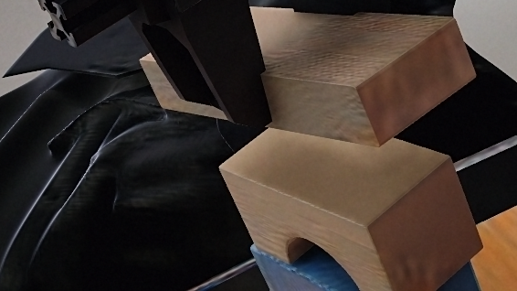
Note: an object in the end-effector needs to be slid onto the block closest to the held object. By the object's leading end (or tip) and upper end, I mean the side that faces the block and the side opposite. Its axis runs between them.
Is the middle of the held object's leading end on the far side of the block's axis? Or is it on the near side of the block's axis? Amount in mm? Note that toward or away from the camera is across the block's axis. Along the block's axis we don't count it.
17 mm to the near side

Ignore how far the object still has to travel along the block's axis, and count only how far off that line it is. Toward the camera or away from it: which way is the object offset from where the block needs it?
Toward

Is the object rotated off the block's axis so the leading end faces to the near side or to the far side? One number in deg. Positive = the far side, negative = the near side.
-8

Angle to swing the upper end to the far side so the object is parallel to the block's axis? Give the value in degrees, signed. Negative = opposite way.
-8

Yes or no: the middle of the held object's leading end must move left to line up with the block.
yes
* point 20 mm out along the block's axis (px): [301, 96]
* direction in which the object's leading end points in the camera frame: [0.39, 0.86, 0.34]
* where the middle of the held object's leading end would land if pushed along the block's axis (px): [345, 193]
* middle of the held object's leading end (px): [304, 94]
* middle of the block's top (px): [327, 160]
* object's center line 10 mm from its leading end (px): [288, 57]

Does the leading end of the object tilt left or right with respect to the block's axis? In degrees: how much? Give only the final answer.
0°

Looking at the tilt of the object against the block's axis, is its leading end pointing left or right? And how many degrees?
0°
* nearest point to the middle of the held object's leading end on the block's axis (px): [288, 65]
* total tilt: 8°
